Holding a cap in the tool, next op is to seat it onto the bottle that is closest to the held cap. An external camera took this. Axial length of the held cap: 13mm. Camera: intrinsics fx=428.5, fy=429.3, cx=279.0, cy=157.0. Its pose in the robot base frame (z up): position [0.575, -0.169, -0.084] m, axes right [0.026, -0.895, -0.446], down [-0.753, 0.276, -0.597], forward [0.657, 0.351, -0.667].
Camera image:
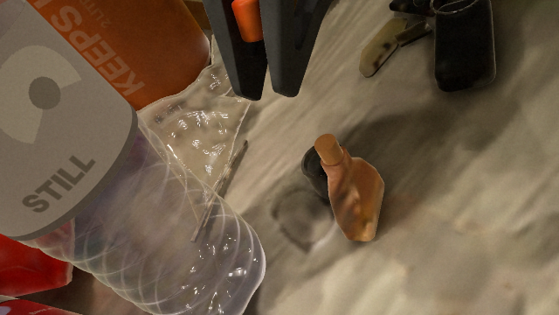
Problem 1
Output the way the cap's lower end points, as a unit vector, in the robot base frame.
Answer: [-0.27, 0.14, -0.95]
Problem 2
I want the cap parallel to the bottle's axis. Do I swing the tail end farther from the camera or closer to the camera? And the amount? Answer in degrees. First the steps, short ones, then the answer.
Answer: Lower end at (260, 35)
10 mm back along its center line: (251, 6)
If it were straight, that would be at (246, 11)
The difference has a component of 2.7 px farther from the camera
At about 1.3 px/mm, that's 2.7 / 1.3 = 2.1 mm
Its tail end leans asin(2.1 / 10) = 12° that way, so its lower end points closer to the camera
Final answer: closer, 12°
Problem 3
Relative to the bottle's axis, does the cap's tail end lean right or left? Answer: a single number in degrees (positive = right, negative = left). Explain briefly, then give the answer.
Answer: Lower end at (260, 35)
10 mm back along its center line: (251, 6)
If it were straight, that would be at (246, 11)
The difference has a component of 6.8 px right
At about 3.06 px/mm, that's 6.8 / 3.06 = 2.2 mm
Its tail end leans asin(2.2 / 10) = 13° that way, so its lower end points left
Final answer: 13
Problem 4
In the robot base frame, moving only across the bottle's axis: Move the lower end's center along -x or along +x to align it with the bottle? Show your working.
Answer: Move right ≈ -0.1 mm, along [0.34, -0.94, 0.00]
Move farther from the camera ≈ -8.8 mm, along [0.94, 0.34, 0.00]
x: -0.1 × 0.34 + -8.8 × 0.94 = -8.3 mm
Final answer: -x
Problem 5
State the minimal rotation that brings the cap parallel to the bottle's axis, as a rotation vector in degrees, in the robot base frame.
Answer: [-8, -16, 0]
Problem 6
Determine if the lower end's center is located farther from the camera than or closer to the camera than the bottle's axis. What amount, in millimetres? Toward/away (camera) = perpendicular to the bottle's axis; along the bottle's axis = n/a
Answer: farther, 8.8 mm
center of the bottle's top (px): (324, 142)
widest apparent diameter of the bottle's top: 23 px
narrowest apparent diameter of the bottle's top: 16 px
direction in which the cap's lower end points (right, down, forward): [0.29, 0.81, 0.51]
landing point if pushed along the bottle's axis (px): (317, 129)
